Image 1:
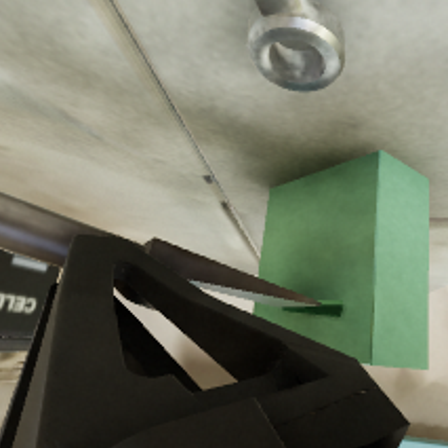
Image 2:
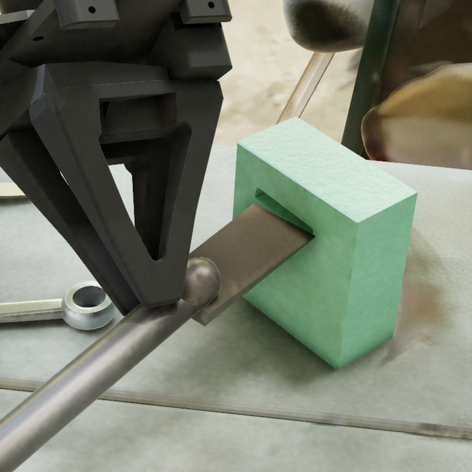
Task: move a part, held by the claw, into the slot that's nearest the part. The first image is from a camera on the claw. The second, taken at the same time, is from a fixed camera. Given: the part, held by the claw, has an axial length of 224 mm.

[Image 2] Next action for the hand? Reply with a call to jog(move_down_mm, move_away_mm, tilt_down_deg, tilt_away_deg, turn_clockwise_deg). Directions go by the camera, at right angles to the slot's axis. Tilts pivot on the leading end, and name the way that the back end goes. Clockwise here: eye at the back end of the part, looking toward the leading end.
jog(-3.1, 2.4, -11, 1, 0)
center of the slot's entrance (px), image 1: (310, 308)
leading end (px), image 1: (297, 305)
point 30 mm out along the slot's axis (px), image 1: (244, 295)
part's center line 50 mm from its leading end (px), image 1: (170, 264)
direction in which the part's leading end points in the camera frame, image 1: [0.82, 0.37, 0.45]
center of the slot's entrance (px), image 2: (283, 211)
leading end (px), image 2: (284, 219)
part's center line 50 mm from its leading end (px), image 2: (198, 290)
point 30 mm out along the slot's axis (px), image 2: (225, 239)
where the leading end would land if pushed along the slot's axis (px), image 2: (290, 217)
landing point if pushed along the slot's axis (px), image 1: (303, 306)
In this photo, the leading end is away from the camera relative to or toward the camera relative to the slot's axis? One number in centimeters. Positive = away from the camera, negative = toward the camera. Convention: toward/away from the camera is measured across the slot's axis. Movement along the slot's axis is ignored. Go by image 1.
0.39
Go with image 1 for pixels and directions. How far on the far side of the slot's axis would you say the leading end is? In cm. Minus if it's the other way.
0.39
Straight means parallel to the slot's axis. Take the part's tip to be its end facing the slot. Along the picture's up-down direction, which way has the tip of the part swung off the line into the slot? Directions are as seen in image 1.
Downward
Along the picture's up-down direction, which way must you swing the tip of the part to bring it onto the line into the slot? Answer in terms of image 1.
Upward
